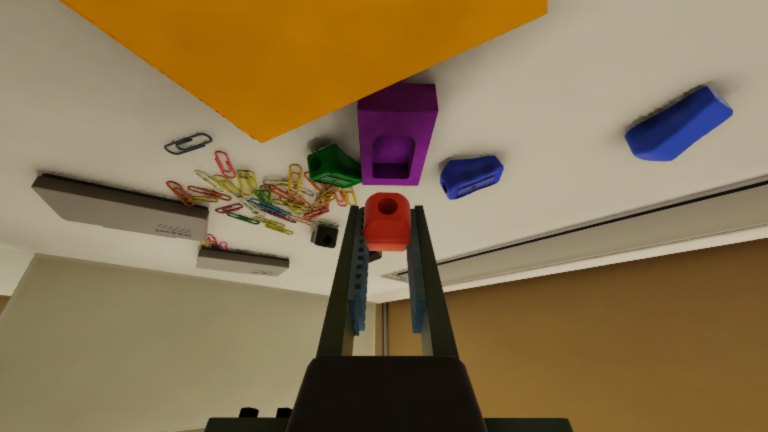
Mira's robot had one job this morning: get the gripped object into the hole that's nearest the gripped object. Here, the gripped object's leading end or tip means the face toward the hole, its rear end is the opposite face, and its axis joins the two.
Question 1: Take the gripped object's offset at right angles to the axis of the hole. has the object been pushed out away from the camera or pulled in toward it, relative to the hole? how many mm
pulled in toward the camera, 1.9 mm

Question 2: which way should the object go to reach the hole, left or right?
right

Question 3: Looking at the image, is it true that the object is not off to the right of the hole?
Yes

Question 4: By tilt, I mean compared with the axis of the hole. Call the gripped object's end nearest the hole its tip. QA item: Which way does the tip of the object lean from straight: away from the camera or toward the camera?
The tip leans 6.7° away from the camera.

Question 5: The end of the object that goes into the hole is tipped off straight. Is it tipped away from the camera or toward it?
away
